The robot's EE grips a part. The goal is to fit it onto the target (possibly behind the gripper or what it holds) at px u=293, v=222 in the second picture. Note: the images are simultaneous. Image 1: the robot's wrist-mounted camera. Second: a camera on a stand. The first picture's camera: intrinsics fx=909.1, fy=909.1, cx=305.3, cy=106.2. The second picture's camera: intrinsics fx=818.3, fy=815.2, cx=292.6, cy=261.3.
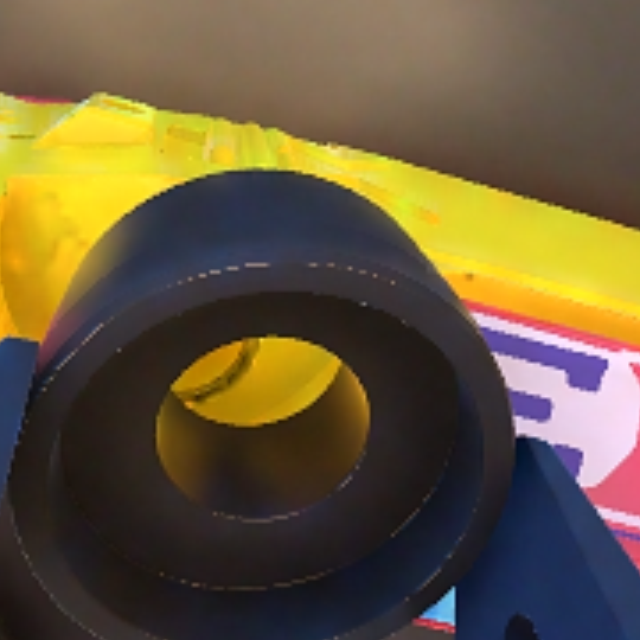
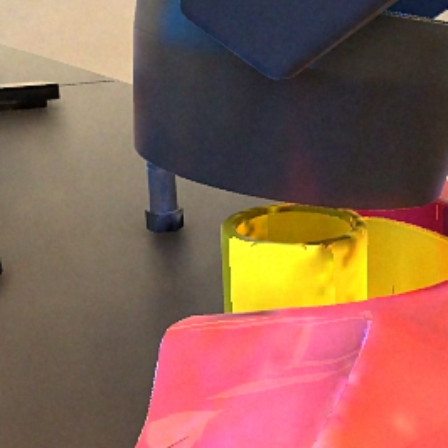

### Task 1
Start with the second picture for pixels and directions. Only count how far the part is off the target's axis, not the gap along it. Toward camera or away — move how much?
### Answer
9 mm toward the camera.
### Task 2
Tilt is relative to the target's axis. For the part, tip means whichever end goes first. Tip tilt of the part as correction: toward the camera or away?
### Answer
As correction, the tip should be tilted 2° away from the camera.
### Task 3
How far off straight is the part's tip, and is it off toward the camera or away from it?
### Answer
2°, toward the camera
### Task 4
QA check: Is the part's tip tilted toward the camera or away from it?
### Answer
The tip is tilted 2° toward the camera.
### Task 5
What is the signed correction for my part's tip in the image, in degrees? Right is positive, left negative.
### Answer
10°
